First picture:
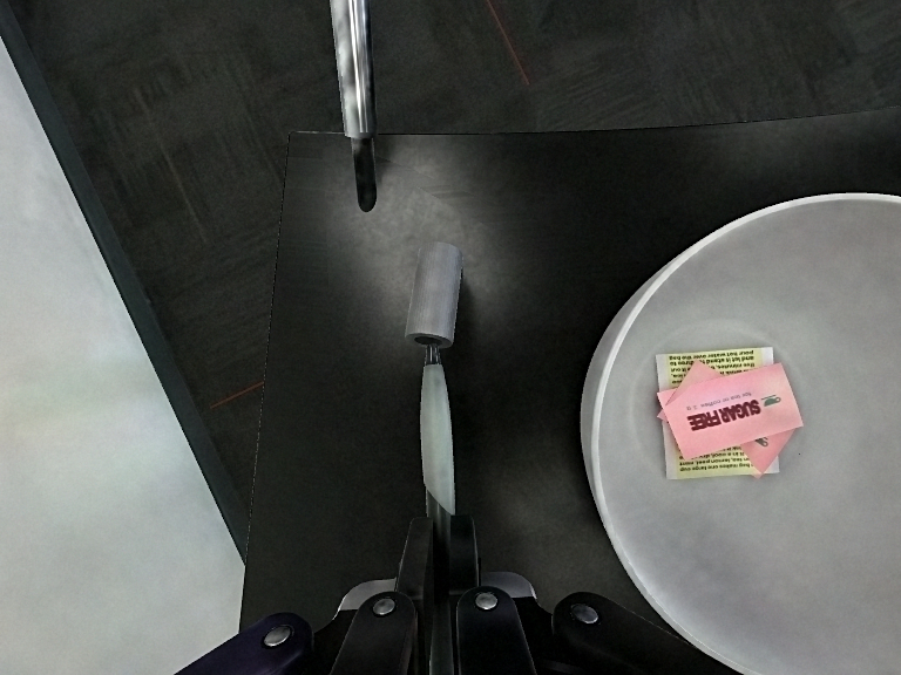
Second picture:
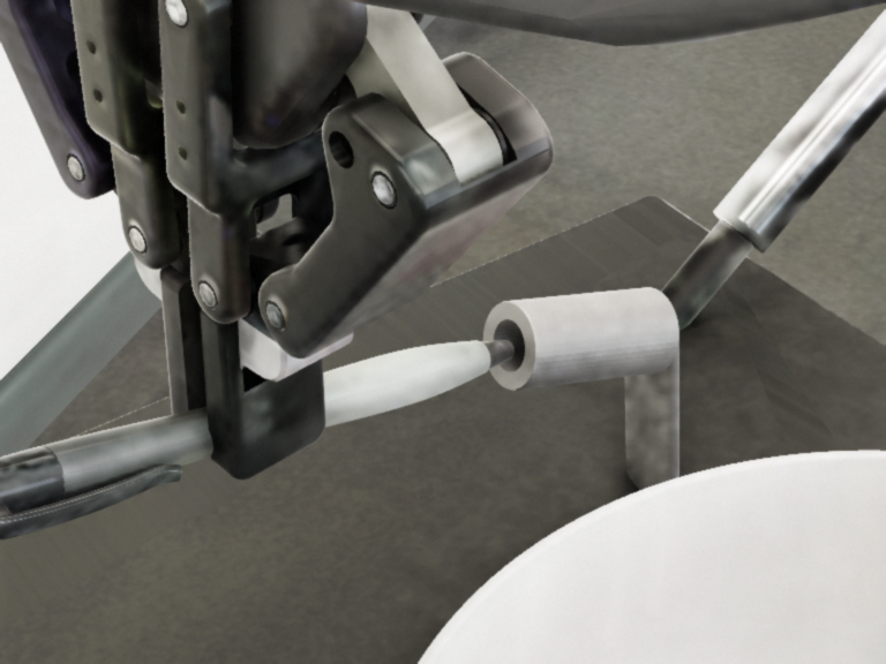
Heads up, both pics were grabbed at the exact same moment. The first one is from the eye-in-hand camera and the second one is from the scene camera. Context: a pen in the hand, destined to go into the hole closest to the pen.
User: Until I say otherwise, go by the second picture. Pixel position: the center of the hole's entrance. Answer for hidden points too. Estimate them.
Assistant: (508, 345)

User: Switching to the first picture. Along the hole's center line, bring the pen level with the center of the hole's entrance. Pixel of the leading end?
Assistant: (432, 341)

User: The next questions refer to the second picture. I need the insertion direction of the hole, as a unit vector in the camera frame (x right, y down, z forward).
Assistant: [0.82, -0.09, 0.57]

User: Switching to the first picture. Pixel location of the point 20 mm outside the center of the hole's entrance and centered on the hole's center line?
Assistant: (421, 393)

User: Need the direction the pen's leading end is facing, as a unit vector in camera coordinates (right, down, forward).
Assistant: [-0.06, -0.95, 0.30]

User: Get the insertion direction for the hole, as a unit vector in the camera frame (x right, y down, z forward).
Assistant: [0.11, -0.94, 0.31]

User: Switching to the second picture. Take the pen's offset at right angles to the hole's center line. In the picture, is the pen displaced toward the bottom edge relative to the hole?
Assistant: Yes

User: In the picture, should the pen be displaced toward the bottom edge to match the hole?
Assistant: No

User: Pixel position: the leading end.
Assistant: (508, 349)

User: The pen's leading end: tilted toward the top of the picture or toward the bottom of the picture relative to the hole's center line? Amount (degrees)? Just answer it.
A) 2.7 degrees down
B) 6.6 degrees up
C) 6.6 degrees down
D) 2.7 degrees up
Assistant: B

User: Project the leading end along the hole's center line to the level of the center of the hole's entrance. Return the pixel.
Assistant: (513, 348)

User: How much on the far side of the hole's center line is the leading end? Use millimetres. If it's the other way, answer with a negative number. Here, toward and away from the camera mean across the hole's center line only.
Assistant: -1.4

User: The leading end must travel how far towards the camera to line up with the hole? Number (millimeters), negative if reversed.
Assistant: -1.4

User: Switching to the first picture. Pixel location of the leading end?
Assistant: (432, 344)

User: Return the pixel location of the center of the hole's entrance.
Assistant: (428, 341)

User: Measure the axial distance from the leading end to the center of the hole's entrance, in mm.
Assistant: 1.3 mm

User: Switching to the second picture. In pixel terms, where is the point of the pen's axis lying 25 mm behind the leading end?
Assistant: (419, 373)

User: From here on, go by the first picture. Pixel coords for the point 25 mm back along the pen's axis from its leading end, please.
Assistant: (435, 412)

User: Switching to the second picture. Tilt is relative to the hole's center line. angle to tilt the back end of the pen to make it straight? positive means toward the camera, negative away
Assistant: -7.7°

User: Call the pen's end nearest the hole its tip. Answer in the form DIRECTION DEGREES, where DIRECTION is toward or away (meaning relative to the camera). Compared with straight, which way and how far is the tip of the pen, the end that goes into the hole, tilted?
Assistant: away 7.7

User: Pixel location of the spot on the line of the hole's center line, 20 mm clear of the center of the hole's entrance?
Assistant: (428, 354)

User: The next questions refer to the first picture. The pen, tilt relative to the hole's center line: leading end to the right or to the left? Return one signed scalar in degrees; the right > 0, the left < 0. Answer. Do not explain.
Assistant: -10.1
